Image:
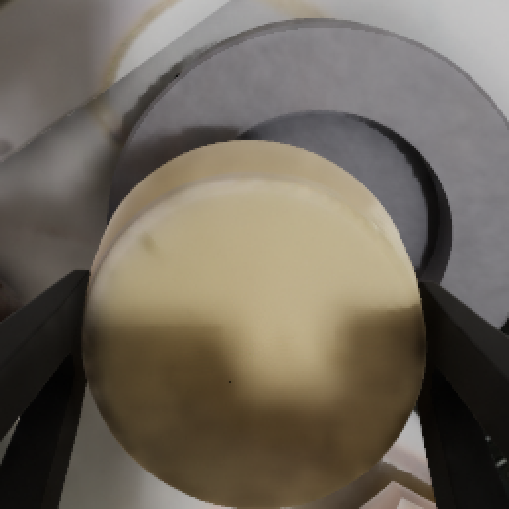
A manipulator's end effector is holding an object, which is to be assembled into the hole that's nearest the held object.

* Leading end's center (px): (251, 297)
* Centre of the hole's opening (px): (318, 238)
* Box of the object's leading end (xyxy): [92, 139, 413, 451]
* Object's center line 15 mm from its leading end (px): (250, 322)
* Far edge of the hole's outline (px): (330, 356)
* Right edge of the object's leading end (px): (412, 280)
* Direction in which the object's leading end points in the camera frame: [0.04, -0.05, 1.00]
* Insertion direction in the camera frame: [0.04, -0.23, 0.97]
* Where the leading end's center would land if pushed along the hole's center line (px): (252, 234)
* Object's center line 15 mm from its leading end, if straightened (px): (250, 336)
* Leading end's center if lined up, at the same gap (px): (334, 303)
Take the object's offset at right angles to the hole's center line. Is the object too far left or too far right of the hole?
left
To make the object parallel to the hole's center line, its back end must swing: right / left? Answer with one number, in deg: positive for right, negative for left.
-1
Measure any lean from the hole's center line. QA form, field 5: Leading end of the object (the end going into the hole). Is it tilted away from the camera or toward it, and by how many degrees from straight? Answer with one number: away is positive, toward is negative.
10°
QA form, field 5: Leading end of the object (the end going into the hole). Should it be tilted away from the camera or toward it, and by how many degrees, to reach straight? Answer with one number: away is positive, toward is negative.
-10°
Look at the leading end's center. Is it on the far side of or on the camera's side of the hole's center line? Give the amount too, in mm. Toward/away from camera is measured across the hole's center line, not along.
3.1 mm to the camera's side
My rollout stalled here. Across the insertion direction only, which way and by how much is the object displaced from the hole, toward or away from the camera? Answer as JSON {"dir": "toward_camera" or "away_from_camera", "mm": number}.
{"dir": "toward_camera", "mm": 3.1}
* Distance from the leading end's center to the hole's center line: 16.9 mm
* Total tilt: 10°
